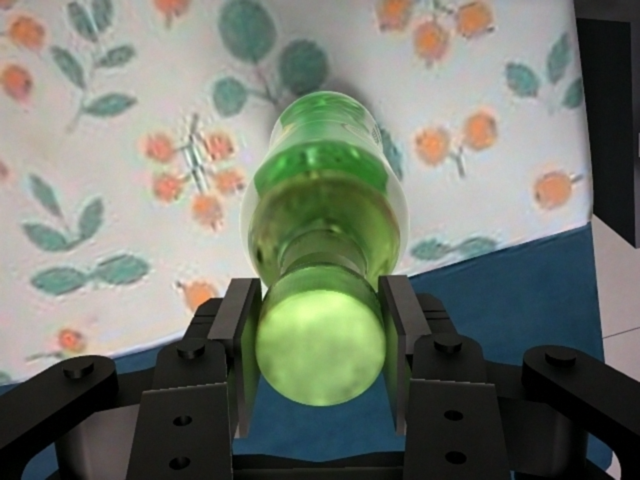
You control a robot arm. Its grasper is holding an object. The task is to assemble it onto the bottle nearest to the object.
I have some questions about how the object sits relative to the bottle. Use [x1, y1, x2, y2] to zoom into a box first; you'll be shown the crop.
[210, 170, 460, 420]
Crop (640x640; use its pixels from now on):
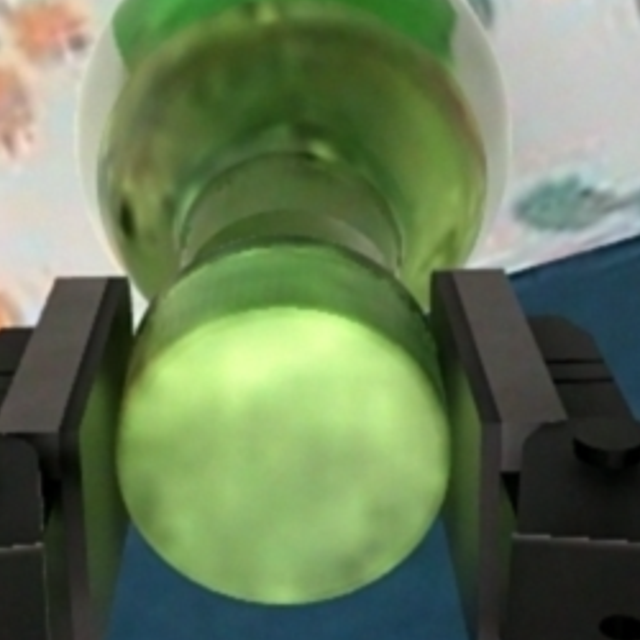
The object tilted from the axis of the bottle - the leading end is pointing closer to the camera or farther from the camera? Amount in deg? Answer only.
Farther, 3 degrees
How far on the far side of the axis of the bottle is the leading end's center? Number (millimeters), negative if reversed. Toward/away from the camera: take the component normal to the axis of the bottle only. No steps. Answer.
-4
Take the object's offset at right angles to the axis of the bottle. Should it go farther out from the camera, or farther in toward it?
Farther out from the camera, 4 mm.
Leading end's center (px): [284, 380]
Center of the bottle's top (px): [288, 315]
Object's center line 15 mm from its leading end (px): [283, 452]
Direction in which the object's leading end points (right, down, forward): [0.01, -0.31, 0.95]
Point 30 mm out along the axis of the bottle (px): [285, 456]
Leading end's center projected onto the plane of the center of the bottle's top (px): [287, 283]
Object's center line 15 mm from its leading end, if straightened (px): [281, 461]
